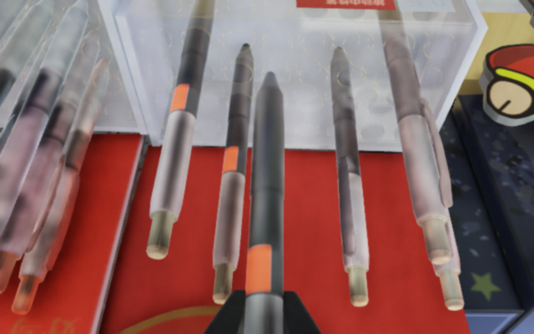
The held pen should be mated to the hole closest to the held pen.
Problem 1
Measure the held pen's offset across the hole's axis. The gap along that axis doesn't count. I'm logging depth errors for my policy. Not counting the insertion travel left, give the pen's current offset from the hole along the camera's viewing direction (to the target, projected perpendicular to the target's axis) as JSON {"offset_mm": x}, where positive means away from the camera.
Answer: {"offset_mm": -2.3}
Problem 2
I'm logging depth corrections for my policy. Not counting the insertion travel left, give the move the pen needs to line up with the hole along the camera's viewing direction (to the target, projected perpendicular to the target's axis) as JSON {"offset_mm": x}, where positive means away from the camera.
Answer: {"offset_mm": 2.3}
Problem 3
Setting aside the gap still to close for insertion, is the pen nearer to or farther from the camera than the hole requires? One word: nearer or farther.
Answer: nearer
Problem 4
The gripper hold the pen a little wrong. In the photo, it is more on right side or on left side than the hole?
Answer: Left side
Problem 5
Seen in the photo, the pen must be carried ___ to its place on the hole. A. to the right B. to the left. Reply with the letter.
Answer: A
